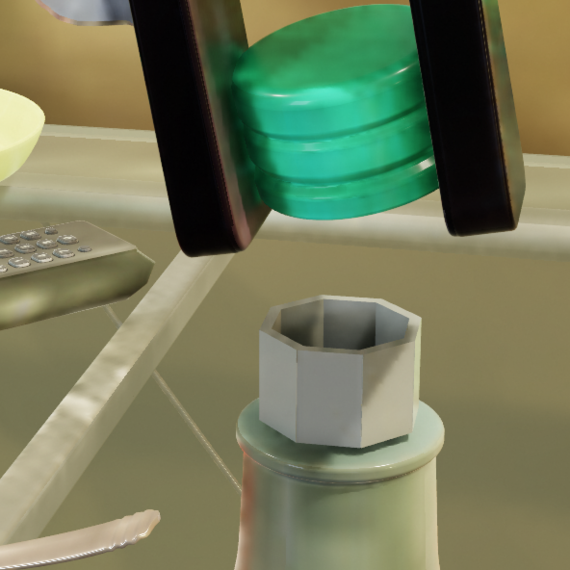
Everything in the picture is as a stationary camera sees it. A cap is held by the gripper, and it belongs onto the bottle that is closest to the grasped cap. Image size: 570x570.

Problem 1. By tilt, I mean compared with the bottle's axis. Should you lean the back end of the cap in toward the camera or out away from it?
away
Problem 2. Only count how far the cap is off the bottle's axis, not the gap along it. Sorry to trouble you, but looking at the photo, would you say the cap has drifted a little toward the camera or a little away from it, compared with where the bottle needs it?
toward
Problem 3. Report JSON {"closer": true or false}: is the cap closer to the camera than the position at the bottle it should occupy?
{"closer": true}
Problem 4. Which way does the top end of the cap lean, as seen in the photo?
Left
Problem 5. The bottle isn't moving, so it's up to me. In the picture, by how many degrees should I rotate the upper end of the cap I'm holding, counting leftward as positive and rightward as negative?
-13°
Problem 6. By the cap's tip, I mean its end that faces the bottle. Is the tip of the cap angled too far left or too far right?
Too far right
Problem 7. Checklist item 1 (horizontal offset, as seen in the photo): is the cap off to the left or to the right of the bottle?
Right
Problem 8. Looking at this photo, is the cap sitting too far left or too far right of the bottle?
It's sitting too far right.
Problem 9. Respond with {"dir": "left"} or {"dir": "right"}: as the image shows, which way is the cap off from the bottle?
{"dir": "right"}
